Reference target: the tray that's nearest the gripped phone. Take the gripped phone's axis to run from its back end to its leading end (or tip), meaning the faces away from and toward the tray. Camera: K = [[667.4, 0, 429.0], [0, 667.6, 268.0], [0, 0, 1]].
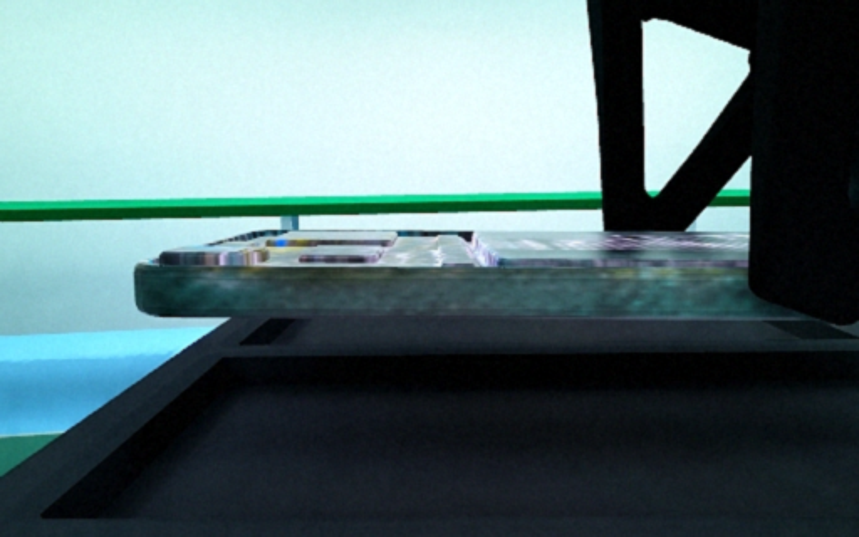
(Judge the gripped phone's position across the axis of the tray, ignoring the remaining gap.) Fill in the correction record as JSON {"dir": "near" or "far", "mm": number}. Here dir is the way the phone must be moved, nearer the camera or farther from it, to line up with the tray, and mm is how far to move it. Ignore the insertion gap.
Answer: {"dir": "near", "mm": 1.7}
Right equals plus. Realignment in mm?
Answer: -5.4 mm
